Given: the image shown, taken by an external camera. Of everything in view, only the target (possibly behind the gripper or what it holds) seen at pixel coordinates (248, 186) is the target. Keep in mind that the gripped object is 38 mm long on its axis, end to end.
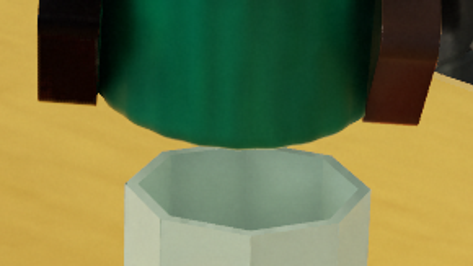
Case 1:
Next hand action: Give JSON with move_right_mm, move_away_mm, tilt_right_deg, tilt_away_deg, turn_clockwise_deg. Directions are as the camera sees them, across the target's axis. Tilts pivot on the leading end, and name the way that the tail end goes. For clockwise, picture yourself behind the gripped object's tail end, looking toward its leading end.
{"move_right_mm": 1.8, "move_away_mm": -5.3, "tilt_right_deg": -1, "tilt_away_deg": 8, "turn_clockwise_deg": 0}
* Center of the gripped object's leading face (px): (236, 84)
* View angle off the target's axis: 67°
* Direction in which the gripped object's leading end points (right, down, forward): [-0.10, 0.83, 0.55]
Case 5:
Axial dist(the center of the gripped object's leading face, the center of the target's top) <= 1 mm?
No
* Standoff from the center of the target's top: 0.0108 m
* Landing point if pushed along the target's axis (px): (233, 168)
